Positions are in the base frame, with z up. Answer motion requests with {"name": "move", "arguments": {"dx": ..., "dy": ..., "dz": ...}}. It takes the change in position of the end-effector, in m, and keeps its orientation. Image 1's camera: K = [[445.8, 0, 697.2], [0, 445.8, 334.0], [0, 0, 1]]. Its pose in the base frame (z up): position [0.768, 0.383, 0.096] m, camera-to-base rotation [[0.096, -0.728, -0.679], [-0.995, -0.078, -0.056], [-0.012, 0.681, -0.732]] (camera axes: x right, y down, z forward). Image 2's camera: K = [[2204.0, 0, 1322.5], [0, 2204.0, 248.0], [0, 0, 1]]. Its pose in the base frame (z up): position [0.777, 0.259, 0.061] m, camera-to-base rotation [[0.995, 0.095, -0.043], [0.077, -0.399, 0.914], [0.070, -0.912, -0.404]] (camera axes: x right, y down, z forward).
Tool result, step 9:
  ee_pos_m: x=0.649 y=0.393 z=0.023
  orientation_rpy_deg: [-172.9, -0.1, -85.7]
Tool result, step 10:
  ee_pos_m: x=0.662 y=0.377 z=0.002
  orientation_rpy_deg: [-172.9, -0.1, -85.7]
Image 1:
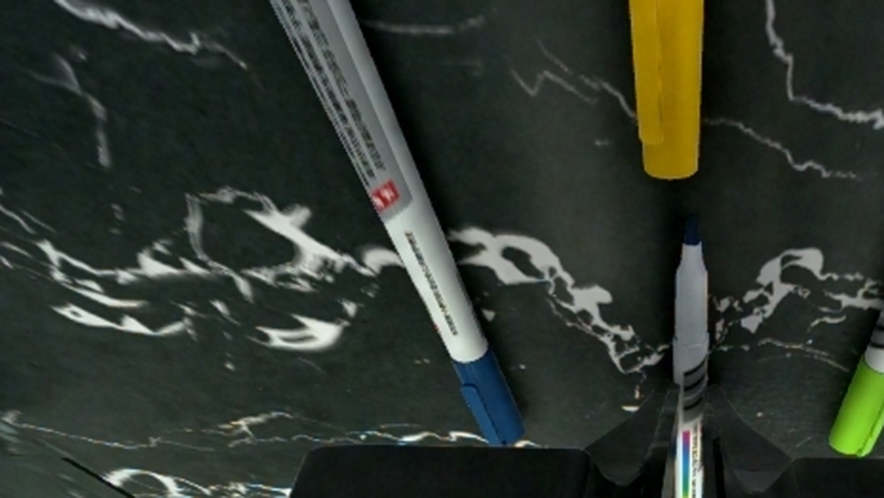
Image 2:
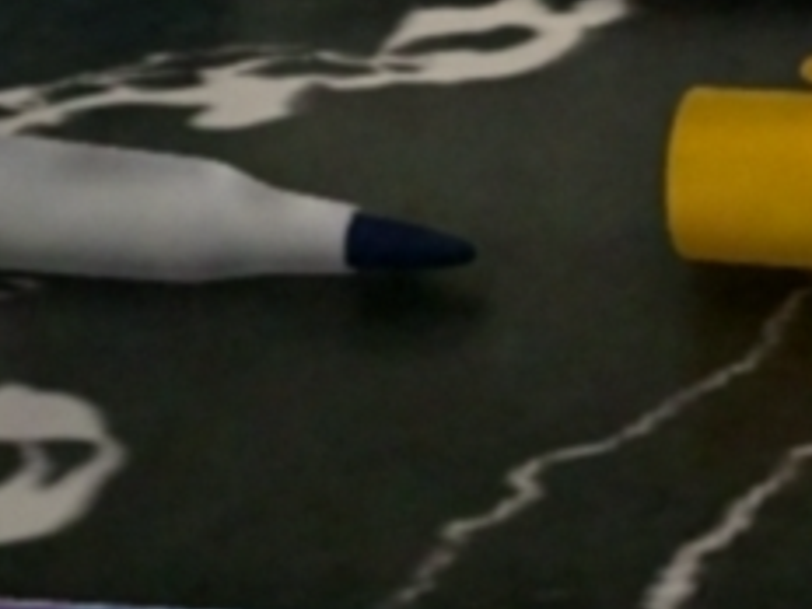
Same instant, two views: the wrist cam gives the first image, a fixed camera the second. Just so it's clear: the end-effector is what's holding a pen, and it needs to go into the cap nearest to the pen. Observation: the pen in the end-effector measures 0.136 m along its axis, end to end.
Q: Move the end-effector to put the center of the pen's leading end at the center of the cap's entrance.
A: {"name": "move", "arguments": {"dx": 0.012, "dy": 0.005, "dz": 0.004}}
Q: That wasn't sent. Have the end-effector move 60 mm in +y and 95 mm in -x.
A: {"name": "move", "arguments": {"dx": -0.095, "dy": 0.060, "dz": 0.000}}
